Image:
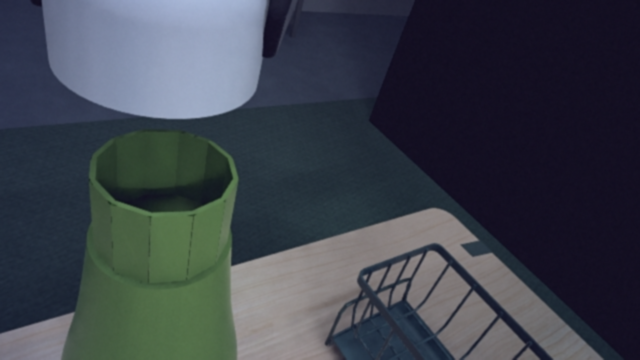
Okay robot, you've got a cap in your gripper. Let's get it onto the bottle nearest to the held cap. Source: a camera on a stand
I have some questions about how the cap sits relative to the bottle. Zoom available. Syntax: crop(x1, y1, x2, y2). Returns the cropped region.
crop(0, 0, 330, 330)
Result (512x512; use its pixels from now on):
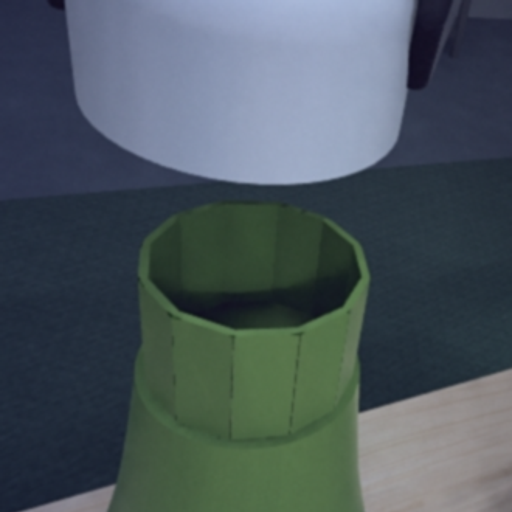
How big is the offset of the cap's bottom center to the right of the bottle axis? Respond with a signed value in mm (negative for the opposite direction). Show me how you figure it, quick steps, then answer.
Bottom at [250, 100], bottle at [259, 260]
Gap along the axis ≈ 29.6 mm
Pushed straight on, it lands at [243, 261]
Its miss has a component of 15.6 px to the left
Scale that way ≈ 6.24 px/mm
Offset = 15.6 / 6.24 = 2.5 mm
So: -2.5
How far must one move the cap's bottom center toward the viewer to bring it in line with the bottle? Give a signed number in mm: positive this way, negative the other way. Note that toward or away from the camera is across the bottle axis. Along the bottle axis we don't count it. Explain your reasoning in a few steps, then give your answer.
Bottom at [250, 100], bottle at [259, 260]
Gap along the axis ≈ 29.6 mm
Pushed straight on, it lands at [243, 261]
Its miss has a component of 1.4 px toward the viewer
Scale that way ≈ 3.65 px/mm
Offset = 1.4 / 3.65 = 0.4 mm
So: -0.4
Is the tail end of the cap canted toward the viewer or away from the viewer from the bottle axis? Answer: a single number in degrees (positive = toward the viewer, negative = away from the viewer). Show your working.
If it were straight, the cap would be seen about 64° from end-on
It's seen about 63° from end-on
Its tail end leans 64 - 63 = 1° toward the viewer, so its bottom points away from the viewer
So: 1
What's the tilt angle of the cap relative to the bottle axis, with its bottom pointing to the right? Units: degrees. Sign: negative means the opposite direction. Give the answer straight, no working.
0
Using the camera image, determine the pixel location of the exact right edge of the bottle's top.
[370, 266]
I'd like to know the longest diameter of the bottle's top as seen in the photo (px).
233
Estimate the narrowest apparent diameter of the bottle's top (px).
137
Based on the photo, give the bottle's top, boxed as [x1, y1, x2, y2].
[137, 200, 370, 336]
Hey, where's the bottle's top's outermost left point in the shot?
[136, 254]
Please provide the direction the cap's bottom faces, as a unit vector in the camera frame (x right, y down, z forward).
[-0.25, 0.76, 0.61]
